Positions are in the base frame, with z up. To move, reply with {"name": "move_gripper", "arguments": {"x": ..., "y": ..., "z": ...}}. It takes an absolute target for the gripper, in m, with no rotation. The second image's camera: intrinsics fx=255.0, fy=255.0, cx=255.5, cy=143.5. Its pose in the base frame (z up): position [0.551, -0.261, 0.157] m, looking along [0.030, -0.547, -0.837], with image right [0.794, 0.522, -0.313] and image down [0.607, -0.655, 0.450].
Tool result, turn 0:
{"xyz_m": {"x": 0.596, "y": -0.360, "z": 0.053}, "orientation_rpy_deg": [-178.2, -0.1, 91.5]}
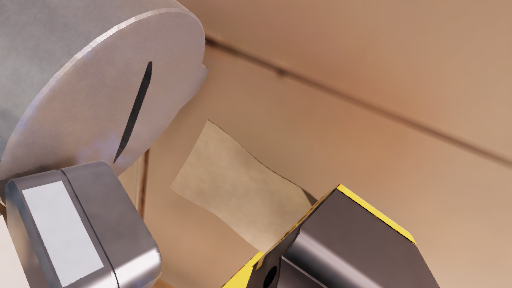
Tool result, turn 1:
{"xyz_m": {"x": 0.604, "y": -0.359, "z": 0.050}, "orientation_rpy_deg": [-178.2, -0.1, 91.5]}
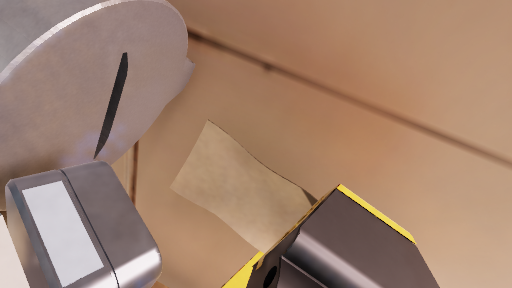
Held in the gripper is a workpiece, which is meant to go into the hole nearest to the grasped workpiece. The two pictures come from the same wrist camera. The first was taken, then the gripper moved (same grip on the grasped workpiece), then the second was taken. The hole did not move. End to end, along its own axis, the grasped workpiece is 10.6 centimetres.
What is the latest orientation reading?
[-178.2, -0.1, 91.5]
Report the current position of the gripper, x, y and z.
{"x": 0.604, "y": -0.359, "z": 0.050}
